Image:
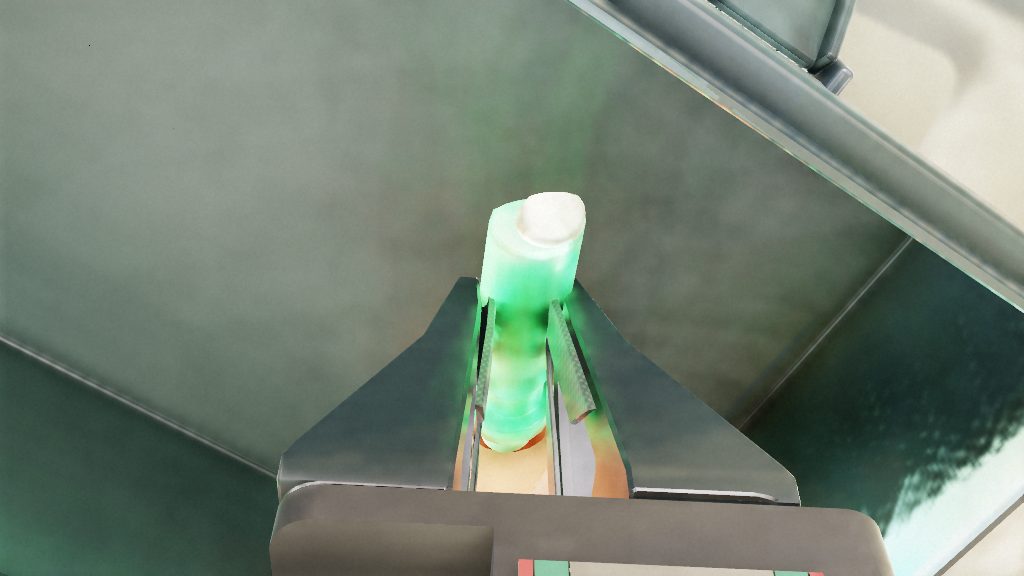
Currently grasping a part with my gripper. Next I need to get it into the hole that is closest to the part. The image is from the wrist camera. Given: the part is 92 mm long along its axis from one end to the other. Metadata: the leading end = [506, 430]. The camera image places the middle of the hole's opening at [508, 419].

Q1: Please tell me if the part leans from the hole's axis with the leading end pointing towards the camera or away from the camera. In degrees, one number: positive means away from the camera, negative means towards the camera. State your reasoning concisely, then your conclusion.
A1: Leading end at [506, 430]
50 mm back along its center line: [521, 333]
If it were straight, that would be at [523, 276]
The difference has a component of 49.9 px towards the camera
At about 3.61 px/mm, that's 49.9 / 3.61 = 13.8 mm
Its tail end leans asin(13.8 / 50) = 16° that way, so its leading end points away from the camera
Answer: 16
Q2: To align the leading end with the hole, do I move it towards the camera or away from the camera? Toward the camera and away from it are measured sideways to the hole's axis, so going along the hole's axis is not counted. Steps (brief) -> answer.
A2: Leading end at [506, 430], hole at [508, 419]
Gap along the axis ≈ 1.5 mm
Pushed straight in, it lands at [506, 434]
Its miss has a component of 14.8 px towards the camera
Scale that way ≈ 3.36 px/mm
Offset = 14.8 / 3.36 = 4.4 mm
Answer: away
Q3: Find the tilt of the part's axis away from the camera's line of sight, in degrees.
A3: 22°
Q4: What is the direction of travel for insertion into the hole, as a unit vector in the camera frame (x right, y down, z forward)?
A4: [-0.07, 0.71, 0.70]
